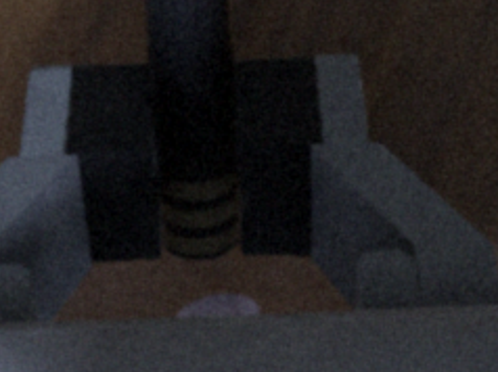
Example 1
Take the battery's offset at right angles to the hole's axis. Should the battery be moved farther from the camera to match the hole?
No

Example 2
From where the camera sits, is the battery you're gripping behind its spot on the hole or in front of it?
Behind

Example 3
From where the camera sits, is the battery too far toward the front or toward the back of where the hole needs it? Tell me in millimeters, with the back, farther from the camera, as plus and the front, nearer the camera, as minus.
+4 mm

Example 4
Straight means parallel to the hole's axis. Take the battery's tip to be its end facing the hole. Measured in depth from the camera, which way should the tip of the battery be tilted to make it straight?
Toward the camera

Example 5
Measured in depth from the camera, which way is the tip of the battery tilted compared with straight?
Away from the camera

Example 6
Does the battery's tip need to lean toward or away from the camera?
It needs to lean toward the camera.

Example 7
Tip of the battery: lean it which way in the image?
Right

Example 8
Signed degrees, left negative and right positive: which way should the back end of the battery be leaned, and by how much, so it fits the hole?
-7°
